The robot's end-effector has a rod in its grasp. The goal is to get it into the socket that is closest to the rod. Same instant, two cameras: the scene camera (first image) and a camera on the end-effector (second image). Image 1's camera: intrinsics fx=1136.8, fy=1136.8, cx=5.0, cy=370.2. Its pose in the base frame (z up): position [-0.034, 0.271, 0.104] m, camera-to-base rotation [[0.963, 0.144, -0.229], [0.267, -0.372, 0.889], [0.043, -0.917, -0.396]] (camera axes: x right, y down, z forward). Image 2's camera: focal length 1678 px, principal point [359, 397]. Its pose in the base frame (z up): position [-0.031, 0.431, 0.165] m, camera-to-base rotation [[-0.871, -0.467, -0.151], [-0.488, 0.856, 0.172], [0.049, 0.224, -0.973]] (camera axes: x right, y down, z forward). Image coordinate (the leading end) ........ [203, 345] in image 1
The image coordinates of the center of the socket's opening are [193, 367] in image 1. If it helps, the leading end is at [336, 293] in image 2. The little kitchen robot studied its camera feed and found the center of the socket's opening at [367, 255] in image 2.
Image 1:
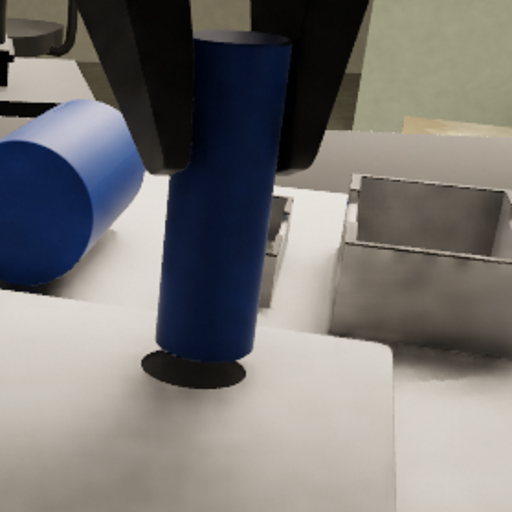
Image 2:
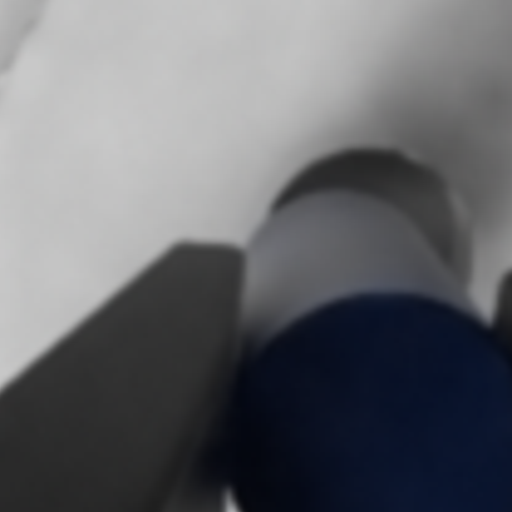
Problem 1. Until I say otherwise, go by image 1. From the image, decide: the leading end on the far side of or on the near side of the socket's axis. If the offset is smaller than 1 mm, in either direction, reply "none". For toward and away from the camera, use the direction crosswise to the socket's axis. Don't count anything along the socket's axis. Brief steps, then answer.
Leading end at [203, 345], socket at [193, 367]
Gap along the axis ≈ 2.7 mm
Pushed straight in, it lands at [201, 360]
Its miss has a component of 7.8 px to the far side
Scale that way ≈ 2.3 px/mm
Offset = 7.8 / 2.3 = 3.4 mm
So: Far side
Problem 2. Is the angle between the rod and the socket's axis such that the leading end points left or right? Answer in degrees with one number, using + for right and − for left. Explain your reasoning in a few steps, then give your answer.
Leading end at [203, 345]
30 mm back along its center line: [222, 164]
If it were straight, that would be at [225, 164]
The difference has a component of 2.4 px left
At about 6.59 px/mm, that's 2.4 / 6.59 = 0.4 mm
Its back end leans asin(0.4 / 30) = 1° that way, so its leading end points right
So: 1
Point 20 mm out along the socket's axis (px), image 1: [206, 249]
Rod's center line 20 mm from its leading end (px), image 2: [351, 342]
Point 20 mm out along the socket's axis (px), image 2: [383, 297]
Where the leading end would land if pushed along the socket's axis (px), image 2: [335, 287]
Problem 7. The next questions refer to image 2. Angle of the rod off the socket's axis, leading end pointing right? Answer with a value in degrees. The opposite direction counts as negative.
-1
